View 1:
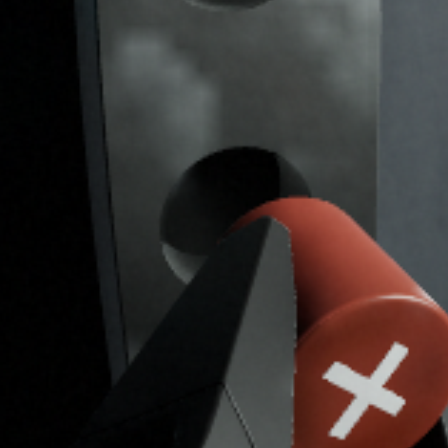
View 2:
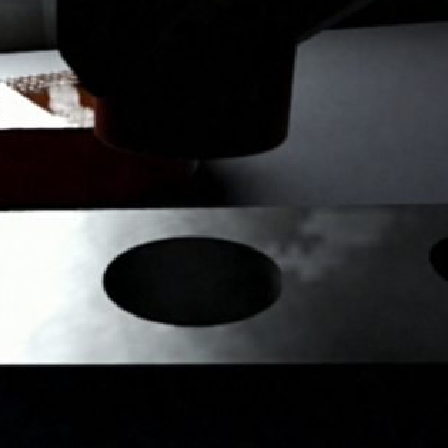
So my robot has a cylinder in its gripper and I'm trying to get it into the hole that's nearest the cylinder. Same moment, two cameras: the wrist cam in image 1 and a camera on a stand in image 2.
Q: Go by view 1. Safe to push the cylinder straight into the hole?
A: Not yet. Tilt the cylinder's rear end 2 degrees to the left and 3 degrees toward the top of the picture, pivoting on its leading end. Move the cylinder 1 mm to the left. Then slide it straight in.
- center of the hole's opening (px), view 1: (238, 224)
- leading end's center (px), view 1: (284, 278)
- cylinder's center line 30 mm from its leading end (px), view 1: (368, 382)
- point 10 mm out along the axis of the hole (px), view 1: (254, 246)
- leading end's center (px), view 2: (189, 135)
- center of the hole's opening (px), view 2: (191, 275)
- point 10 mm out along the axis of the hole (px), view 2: (191, 220)
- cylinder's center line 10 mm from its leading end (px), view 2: (191, 68)
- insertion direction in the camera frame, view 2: [0.05, 0.93, 0.36]
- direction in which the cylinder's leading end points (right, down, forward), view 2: [0.00, 0.95, 0.33]
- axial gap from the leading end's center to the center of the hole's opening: 24 mm
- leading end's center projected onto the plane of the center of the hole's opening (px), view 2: (189, 273)
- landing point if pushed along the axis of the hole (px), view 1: (241, 222)
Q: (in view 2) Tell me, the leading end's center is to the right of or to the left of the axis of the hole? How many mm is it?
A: 0 mm
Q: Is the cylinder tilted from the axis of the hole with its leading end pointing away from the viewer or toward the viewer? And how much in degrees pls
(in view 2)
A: toward, 3 degrees
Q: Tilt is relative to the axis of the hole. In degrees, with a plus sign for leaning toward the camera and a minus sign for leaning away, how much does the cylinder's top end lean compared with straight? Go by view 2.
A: -3°
